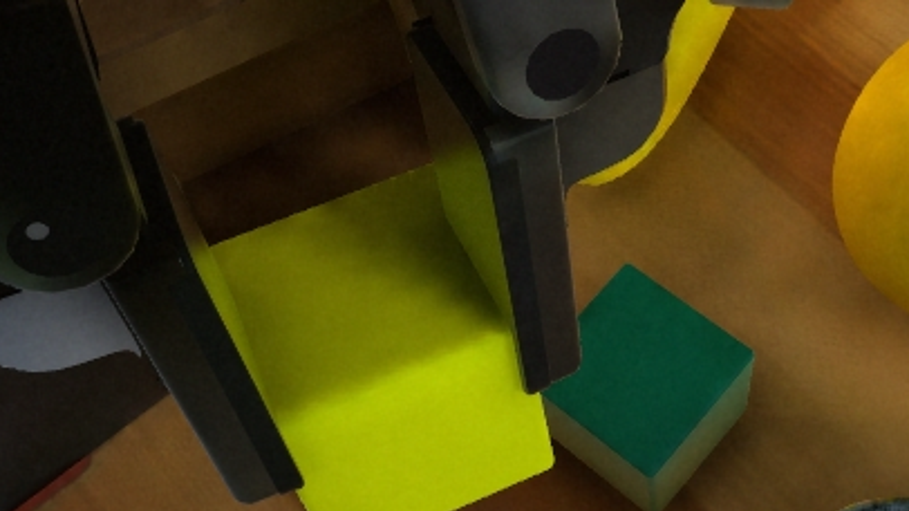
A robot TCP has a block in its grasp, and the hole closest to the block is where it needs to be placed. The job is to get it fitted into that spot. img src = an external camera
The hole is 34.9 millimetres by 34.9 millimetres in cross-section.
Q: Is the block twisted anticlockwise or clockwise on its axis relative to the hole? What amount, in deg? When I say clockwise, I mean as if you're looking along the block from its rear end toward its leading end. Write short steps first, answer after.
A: Across its leading end, its midline runs from (243, 322) to (457, 239)
Matched to the hole, that would run from (247, 329) to (455, 232)
So it's rolled about 5° clockwise
So: Clockwise, 5°
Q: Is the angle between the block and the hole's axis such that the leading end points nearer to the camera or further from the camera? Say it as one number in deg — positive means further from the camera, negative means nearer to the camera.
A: 13
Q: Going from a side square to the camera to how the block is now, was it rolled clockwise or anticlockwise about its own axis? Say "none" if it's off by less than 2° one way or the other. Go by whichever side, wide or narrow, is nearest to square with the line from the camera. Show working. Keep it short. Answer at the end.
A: Across its leading end, its midline runs from (243, 322) to (457, 239)
Square to the camera, that would run from (244, 324) to (457, 238)
So it's rolled about 1° clockwise
So: none
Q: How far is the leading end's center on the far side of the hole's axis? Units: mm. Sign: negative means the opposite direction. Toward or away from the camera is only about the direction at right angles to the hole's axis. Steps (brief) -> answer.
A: Leading end at (352, 280), hole at (304, 153)
Gap along the axis ≈ 6.6 mm
Pushed straight in, it lands at (334, 241)
Its miss has a component of 91.8 px further from the camera
Scale that way ≈ 4.75 px/mm
Offset = 91.8 / 4.75 = 19.3 mm
So: 19.3
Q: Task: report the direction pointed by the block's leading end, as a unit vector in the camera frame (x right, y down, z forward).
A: [-0.39, -0.69, 0.61]
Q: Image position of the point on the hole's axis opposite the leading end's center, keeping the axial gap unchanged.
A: (324, 196)
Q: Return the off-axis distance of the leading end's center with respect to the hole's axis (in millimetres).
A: 19.4 mm
